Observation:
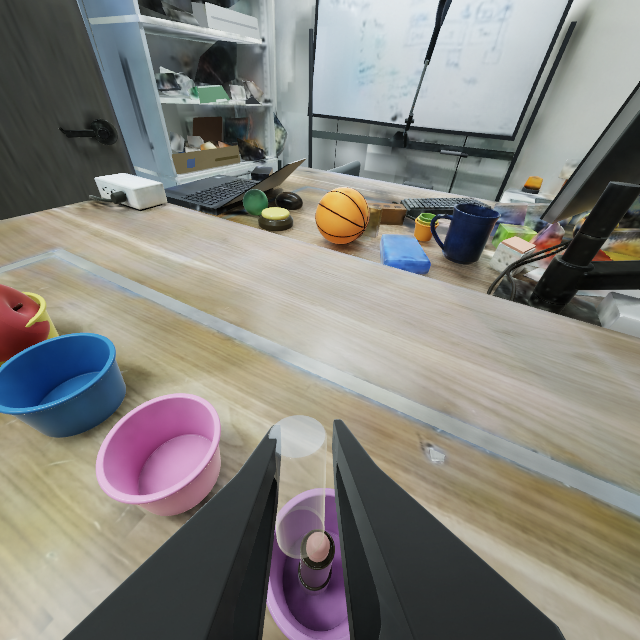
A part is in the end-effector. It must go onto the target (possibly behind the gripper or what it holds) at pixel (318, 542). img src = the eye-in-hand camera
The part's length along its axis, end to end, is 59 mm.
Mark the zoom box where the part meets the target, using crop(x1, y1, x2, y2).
crop(250, 500, 350, 600)
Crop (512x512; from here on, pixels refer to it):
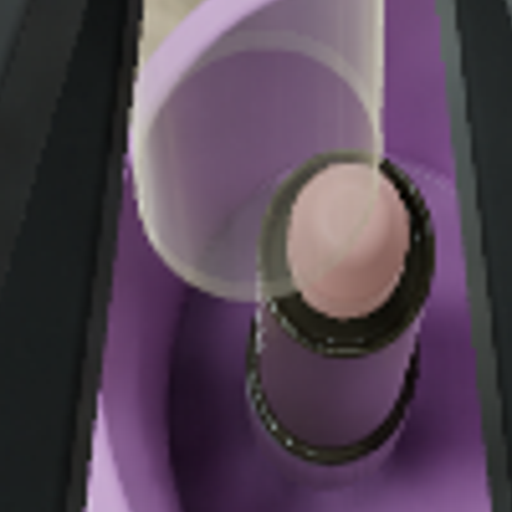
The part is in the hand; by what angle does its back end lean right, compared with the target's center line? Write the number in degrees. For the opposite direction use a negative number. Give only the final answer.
-2
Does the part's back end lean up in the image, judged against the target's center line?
yes
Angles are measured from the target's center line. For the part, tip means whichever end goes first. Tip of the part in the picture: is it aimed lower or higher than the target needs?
lower
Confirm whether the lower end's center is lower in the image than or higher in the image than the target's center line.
higher
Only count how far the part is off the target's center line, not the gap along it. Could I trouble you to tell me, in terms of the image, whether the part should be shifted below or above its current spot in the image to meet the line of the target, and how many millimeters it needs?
Below, 1.9 mm
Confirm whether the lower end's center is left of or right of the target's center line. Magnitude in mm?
8.0 mm left
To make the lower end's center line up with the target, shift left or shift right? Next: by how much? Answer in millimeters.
8.0 mm right
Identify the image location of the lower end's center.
(259, 165)
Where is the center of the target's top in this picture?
(350, 217)
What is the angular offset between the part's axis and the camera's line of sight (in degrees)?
27
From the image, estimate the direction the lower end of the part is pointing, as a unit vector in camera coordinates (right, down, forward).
[-0.03, 0.89, 0.45]
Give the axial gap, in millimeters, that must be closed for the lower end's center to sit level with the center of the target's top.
Can't tell exactly from nearly end-on: about 3 to 20 mm. A side view would settle it.
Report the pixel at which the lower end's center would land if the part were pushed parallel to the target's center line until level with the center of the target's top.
(258, 188)
